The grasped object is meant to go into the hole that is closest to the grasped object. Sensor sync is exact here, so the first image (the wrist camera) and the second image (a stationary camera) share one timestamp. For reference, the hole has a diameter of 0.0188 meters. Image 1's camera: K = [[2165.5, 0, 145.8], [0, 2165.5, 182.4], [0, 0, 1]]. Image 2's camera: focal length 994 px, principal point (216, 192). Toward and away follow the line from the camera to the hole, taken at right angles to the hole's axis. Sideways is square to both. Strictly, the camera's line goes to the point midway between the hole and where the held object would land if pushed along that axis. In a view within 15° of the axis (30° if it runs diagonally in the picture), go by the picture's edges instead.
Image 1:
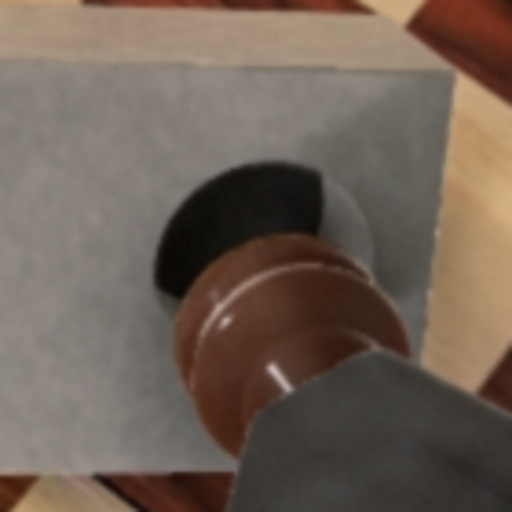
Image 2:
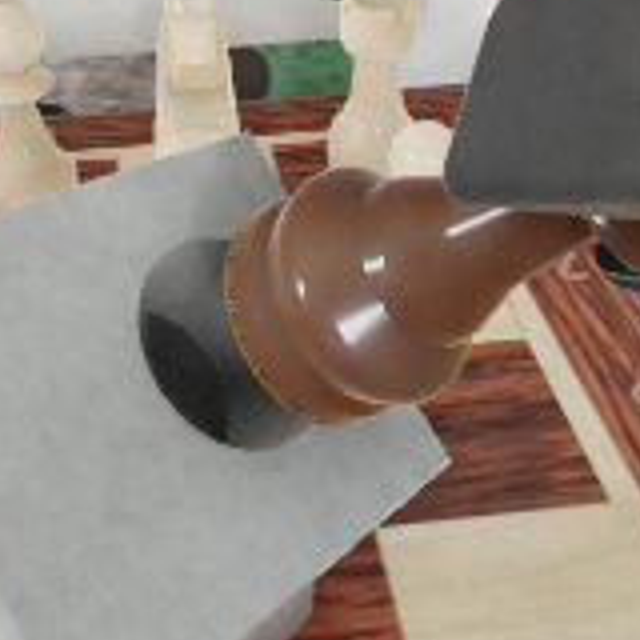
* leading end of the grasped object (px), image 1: (277, 332)
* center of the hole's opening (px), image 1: (264, 268)
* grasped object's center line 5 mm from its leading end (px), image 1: (295, 361)
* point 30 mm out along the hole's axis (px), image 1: (363, 413)
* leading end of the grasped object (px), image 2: (313, 311)
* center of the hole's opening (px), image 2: (237, 339)
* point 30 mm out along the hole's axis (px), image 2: (502, 161)
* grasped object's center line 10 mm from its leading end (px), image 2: (414, 264)
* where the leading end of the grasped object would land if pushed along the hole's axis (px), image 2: (236, 361)
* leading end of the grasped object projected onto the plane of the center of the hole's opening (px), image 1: (247, 286)
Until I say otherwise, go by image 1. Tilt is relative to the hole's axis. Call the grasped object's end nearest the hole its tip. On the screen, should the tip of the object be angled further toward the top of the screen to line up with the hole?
No
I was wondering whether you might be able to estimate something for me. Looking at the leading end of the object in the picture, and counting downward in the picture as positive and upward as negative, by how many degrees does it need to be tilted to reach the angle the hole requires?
+6°
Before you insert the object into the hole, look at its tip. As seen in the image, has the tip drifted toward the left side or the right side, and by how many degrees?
The left side, 3 degrees
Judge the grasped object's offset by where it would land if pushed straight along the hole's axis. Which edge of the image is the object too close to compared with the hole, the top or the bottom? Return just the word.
bottom
